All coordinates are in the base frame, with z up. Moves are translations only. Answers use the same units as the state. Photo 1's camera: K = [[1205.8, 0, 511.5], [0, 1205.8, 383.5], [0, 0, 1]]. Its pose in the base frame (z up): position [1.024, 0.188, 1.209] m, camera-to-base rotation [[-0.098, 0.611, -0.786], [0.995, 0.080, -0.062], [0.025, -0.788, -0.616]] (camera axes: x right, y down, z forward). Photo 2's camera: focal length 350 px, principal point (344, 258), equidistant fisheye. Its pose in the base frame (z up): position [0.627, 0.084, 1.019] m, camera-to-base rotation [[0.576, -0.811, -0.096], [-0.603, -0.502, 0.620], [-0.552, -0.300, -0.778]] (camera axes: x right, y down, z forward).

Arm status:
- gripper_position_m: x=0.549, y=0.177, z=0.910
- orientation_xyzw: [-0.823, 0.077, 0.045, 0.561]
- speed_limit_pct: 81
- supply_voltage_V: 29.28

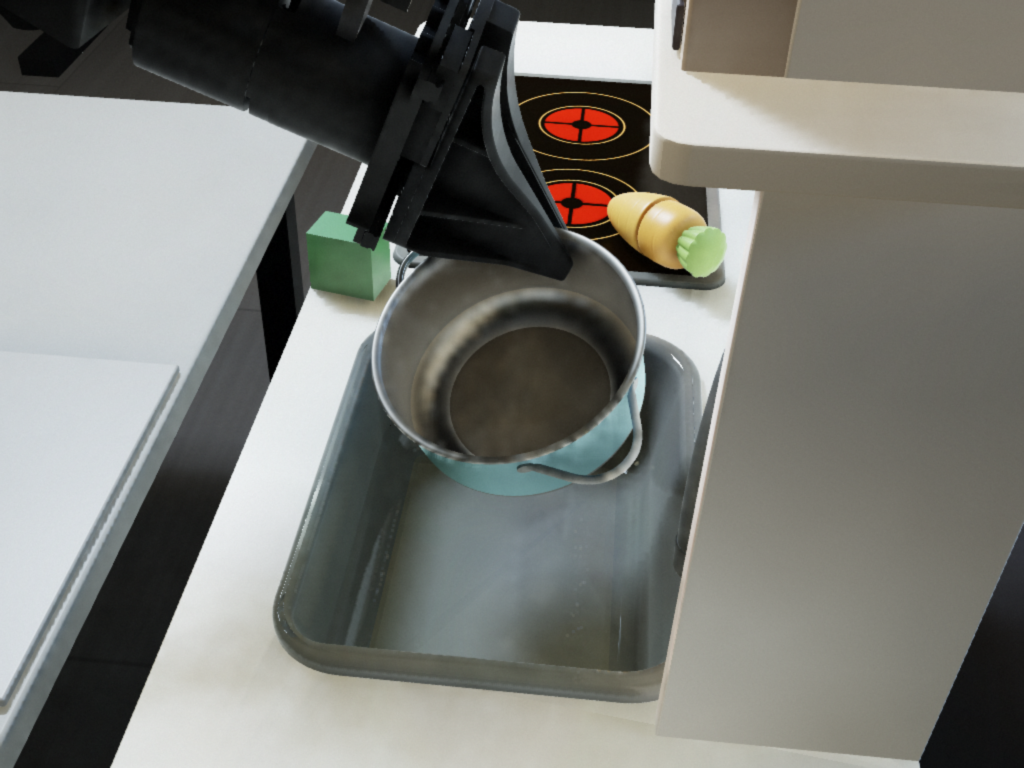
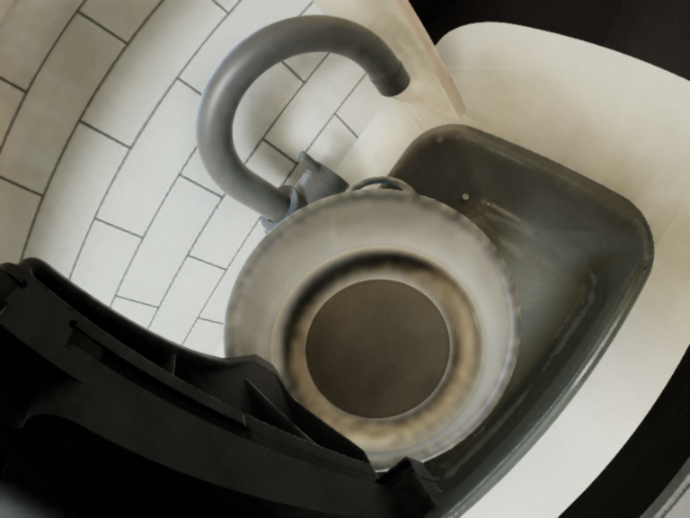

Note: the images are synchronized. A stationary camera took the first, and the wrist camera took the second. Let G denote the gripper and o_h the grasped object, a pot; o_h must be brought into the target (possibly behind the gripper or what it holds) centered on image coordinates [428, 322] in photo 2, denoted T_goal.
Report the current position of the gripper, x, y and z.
x=0.549, y=0.177, z=0.910
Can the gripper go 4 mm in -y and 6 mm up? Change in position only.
x=0.000, y=-0.004, z=0.006
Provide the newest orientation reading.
[-0.823, 0.077, 0.045, 0.561]
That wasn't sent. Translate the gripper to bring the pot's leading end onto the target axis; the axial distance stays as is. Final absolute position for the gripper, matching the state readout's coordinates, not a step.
x=0.573, y=0.171, z=0.910
